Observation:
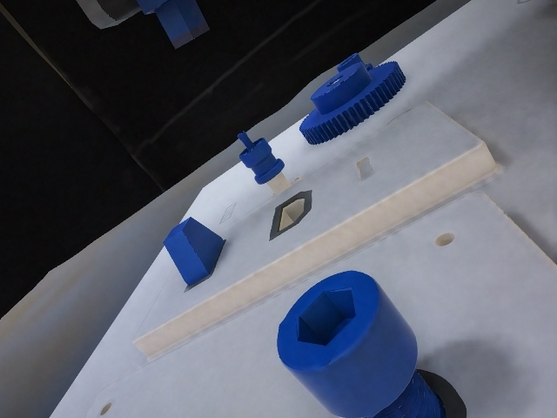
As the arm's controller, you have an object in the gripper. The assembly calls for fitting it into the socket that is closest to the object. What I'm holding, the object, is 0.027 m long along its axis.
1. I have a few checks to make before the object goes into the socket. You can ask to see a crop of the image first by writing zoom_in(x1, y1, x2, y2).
zoom_in(30, 0, 370, 340)
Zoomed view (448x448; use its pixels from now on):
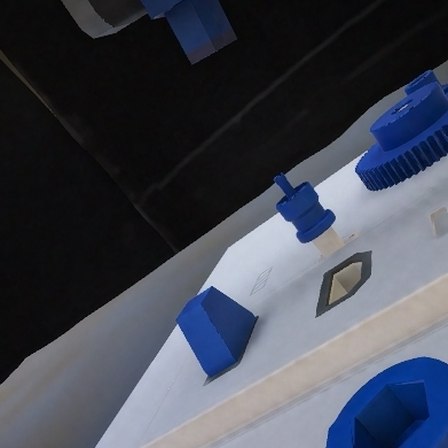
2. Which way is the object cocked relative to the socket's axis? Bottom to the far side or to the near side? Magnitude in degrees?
Far side, 9 degrees
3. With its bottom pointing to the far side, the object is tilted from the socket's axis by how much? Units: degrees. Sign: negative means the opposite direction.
9
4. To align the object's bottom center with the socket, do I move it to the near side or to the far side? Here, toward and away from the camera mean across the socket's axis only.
Near side
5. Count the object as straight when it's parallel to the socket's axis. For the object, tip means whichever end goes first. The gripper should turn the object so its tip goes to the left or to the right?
So the tip goes to the right.
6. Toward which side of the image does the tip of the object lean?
Left
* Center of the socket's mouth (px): (344, 278)
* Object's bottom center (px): (216, 51)
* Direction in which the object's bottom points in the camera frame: [0.43, 0.78, 0.46]
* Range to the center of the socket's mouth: 12.4 cm
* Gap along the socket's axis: 58 mm
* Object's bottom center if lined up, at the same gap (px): (185, 73)
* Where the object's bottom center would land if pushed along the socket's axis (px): (367, 254)
